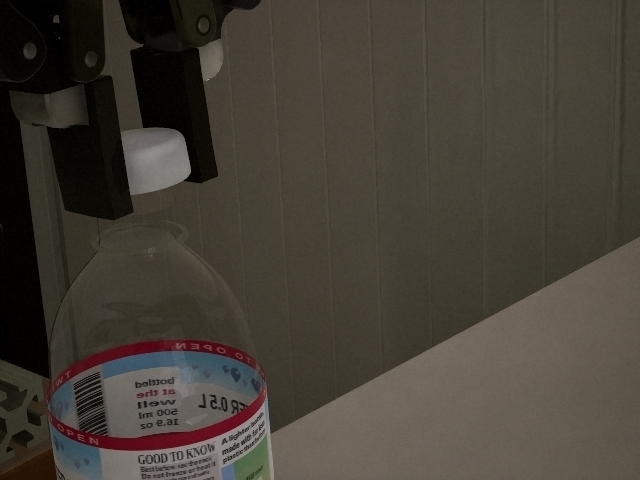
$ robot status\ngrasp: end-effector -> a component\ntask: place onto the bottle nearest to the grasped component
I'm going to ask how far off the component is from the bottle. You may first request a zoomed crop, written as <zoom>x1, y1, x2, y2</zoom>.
<zoom>30, 90, 220, 280</zoom>
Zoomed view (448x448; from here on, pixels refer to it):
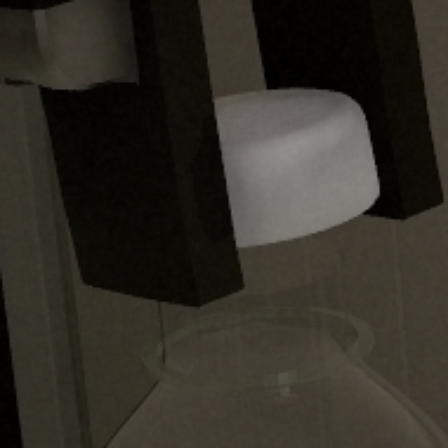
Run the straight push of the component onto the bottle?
Not yet. Swing the component's top 4° to the right and 2° toward the viewer, pivoting on its lower end. Move the component 1.9 mm to the left. Then guide it straight on.
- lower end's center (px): [261, 212]
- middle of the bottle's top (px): [249, 264]
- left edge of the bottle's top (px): [153, 273]
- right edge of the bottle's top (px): [345, 255]
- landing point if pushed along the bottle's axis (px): [266, 264]
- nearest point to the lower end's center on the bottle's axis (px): [244, 213]
